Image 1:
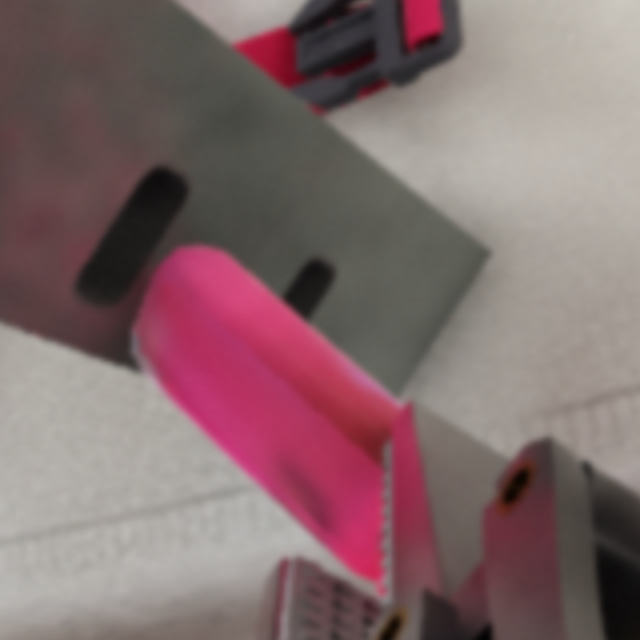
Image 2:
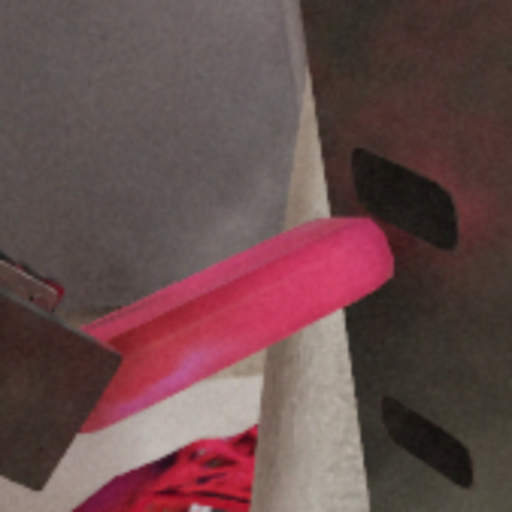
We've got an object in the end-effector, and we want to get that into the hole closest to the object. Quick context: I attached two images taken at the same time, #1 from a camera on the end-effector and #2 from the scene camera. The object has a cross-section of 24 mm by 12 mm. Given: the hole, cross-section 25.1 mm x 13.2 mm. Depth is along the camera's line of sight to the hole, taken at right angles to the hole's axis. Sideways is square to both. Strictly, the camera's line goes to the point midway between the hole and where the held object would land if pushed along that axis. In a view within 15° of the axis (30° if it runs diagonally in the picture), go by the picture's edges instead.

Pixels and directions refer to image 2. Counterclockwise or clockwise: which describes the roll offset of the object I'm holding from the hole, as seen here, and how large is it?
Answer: Counterclockwise, 25.2°.
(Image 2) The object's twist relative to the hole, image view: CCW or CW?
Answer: CCW
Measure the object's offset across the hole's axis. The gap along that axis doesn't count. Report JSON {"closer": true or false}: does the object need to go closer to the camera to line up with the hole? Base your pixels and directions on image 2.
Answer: {"closer": true}
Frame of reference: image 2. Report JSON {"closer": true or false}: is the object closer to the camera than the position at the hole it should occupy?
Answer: {"closer": false}
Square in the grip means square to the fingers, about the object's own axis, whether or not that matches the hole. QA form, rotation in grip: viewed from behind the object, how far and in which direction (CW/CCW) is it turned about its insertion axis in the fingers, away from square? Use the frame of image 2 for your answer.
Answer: 12.5° CCW
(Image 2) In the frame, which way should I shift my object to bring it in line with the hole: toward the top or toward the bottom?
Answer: top
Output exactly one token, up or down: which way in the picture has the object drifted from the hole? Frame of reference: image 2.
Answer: down
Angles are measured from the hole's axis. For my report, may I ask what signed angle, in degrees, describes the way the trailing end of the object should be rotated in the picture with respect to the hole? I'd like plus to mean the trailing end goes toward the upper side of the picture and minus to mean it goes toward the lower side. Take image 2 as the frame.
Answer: -3.7°
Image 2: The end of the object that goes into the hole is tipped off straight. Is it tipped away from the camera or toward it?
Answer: toward
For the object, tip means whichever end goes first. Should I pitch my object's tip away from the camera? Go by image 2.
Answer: Yes.
